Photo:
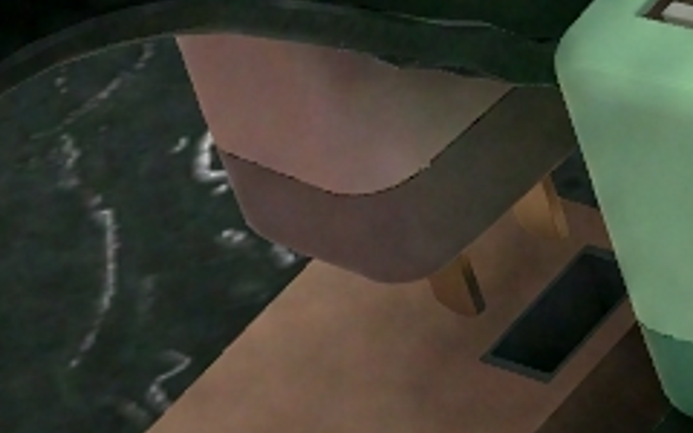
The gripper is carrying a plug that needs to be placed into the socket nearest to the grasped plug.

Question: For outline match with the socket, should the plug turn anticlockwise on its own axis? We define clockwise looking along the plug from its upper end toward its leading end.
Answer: Yes
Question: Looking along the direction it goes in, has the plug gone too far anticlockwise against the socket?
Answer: No
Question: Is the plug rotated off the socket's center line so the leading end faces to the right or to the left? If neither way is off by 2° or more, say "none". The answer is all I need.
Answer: none
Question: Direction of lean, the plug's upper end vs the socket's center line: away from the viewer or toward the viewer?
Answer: Away
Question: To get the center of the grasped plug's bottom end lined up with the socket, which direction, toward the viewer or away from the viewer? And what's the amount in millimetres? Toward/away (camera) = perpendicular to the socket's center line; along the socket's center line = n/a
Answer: Toward, 5.9 mm
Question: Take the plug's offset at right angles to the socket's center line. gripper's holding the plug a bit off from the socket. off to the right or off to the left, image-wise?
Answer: to the left
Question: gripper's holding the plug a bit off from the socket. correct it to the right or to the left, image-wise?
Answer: to the right
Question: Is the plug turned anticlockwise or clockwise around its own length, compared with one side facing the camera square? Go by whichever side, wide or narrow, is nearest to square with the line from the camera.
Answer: Anticlockwise
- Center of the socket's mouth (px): [567, 312]
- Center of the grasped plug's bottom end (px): [505, 272]
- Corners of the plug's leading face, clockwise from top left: [437, 306], [529, 222], [573, 238], [480, 324]
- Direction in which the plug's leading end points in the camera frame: [0.27, 0.75, 0.60]
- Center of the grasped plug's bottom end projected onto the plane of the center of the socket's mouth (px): [513, 294]
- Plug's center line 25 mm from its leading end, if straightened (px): [433, 86]
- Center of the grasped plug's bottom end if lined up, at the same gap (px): [559, 291]
